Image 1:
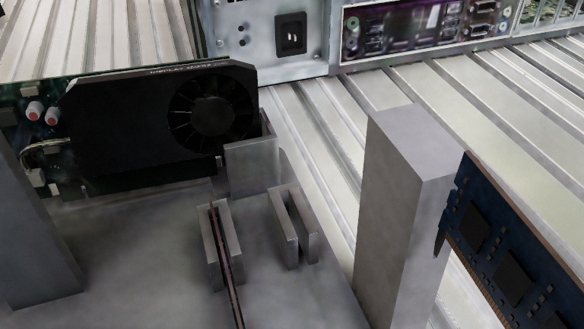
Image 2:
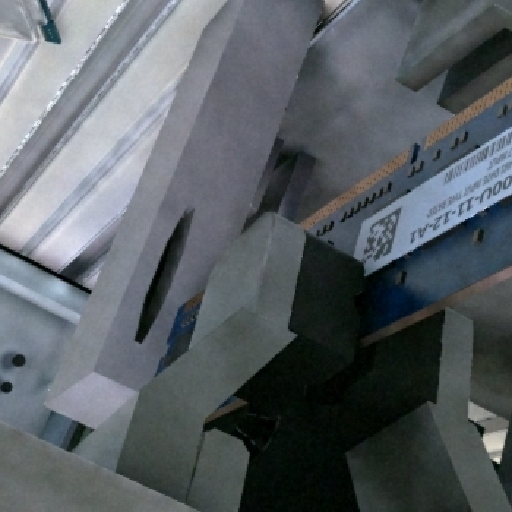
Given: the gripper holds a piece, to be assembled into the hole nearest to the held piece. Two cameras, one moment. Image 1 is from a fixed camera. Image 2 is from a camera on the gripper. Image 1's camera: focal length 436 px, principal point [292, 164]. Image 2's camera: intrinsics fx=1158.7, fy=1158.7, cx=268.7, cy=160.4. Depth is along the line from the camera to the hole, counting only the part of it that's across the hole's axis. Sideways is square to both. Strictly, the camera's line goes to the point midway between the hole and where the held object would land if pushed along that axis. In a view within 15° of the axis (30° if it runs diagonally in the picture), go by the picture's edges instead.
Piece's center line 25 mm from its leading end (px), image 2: [216, 344]
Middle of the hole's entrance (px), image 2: [165, 271]
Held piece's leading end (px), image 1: [452, 191]
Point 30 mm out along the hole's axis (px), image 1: [508, 312]
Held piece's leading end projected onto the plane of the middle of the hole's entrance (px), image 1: [443, 181]
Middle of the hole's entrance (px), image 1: [443, 228]
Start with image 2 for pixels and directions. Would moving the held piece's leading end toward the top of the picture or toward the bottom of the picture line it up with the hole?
Up
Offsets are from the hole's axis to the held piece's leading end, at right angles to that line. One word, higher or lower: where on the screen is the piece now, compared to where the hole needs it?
lower
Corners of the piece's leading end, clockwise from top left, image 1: [464, 151], [469, 149], [441, 225], [437, 226]
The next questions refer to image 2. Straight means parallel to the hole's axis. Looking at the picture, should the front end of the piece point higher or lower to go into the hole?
higher
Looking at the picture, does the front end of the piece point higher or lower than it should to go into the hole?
lower
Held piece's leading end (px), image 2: [156, 379]
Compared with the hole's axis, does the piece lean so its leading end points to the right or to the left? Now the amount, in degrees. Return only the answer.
2.9 deg left
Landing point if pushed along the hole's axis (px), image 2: [149, 384]
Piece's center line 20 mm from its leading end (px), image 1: [496, 252]
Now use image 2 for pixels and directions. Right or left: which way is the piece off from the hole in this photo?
It's off to the left.
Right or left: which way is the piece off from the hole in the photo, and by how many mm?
Left, 2.5 mm
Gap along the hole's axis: 4.1 mm
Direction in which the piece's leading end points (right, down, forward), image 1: [-0.28, -0.67, 0.69]
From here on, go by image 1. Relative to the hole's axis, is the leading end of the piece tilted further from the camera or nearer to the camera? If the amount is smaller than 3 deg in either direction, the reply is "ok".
ok
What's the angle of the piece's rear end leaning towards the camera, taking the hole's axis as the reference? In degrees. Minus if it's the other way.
-1.7
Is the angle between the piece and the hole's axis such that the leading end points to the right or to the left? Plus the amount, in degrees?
3.5 deg right
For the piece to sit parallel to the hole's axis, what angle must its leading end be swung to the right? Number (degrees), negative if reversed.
-3.5
